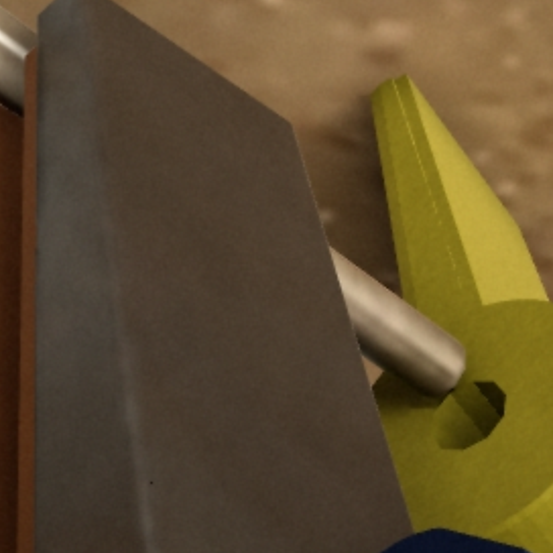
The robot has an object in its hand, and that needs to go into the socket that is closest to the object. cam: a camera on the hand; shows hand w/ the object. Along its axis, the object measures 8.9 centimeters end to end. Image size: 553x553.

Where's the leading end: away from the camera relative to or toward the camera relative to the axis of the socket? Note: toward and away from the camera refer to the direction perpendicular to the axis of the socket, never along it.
away
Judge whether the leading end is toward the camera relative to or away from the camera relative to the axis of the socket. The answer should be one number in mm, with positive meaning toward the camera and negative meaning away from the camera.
-5
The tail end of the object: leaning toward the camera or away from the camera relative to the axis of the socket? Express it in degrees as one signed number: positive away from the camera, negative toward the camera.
-2
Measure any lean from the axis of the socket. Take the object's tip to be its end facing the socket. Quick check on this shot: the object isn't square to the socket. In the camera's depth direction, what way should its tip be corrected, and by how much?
Toward the camera, 2°
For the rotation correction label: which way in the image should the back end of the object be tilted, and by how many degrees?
Right, 12°
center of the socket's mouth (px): (467, 414)
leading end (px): (443, 370)
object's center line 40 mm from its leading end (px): (89, 119)
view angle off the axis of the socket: 51°
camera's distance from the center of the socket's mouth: 12.8 cm
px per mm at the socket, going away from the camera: 7.8
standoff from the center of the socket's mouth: 1 mm
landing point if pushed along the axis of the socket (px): (450, 380)
